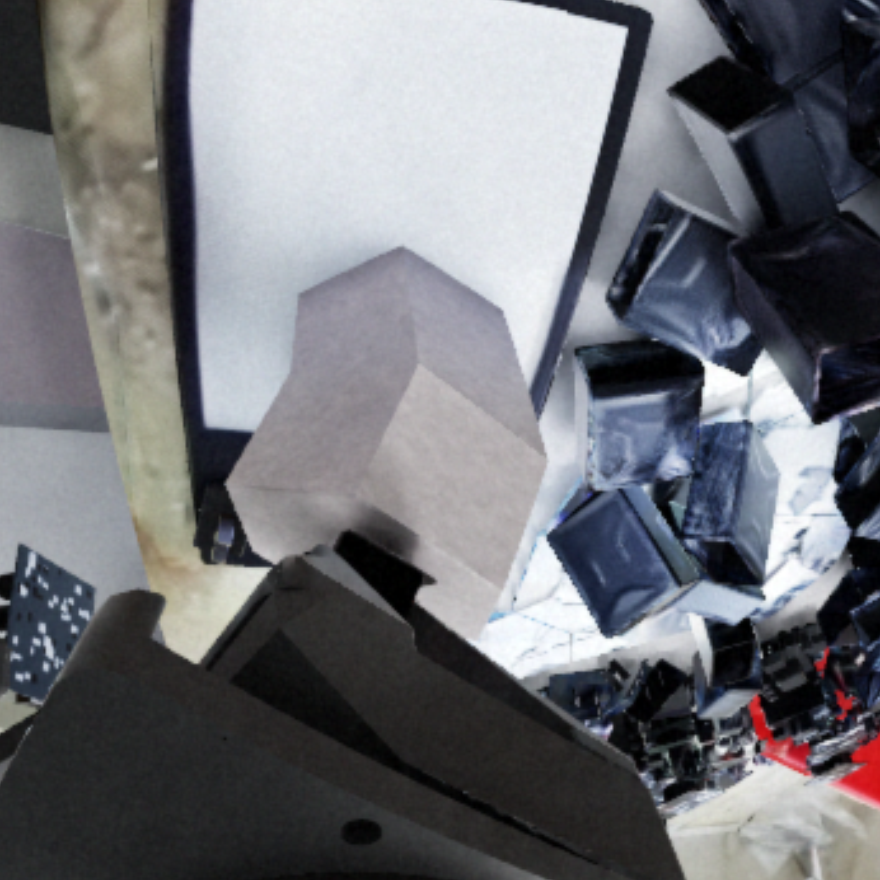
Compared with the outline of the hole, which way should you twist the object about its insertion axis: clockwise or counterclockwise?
Twist it clockwise.

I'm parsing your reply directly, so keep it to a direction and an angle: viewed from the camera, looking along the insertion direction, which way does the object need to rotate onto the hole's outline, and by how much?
clockwise 8°
